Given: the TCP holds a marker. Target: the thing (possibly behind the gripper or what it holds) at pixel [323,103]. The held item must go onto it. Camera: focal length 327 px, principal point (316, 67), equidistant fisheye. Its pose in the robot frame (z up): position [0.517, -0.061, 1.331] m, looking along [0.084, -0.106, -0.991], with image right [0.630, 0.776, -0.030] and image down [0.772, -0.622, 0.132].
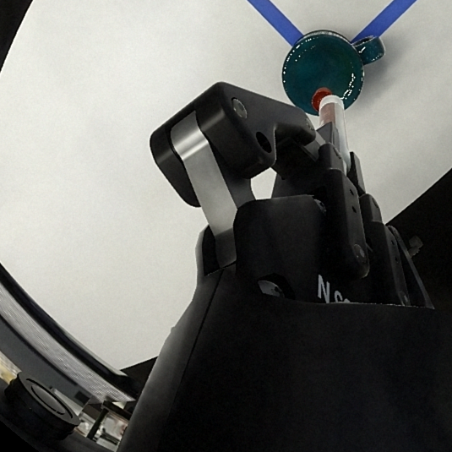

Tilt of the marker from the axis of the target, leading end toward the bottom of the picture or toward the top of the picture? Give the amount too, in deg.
up, 4.4°
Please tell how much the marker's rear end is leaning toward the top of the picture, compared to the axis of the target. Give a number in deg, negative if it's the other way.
-4.4
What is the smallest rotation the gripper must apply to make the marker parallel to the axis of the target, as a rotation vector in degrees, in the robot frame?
[-3, -3, 0]
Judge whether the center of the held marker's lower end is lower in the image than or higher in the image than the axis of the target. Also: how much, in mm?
higher, 0.9 mm
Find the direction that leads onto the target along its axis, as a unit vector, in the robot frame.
[0.00, 0.00, -1.00]
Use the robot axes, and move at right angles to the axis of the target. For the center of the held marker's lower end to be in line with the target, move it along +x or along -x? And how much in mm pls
-x, 3.3 mm
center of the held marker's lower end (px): (331, 106)
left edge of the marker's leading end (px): (319, 106)
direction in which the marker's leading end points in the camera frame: [0.03, -0.21, 0.98]
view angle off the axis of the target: 13.9°
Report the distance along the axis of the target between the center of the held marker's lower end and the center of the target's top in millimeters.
Hard to tell from nearly end-on: roughly 0 to 20 mm. A side view would settle it.
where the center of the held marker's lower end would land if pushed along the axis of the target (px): (331, 102)
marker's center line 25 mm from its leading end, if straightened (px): (332, 115)
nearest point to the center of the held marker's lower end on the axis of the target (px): (323, 107)
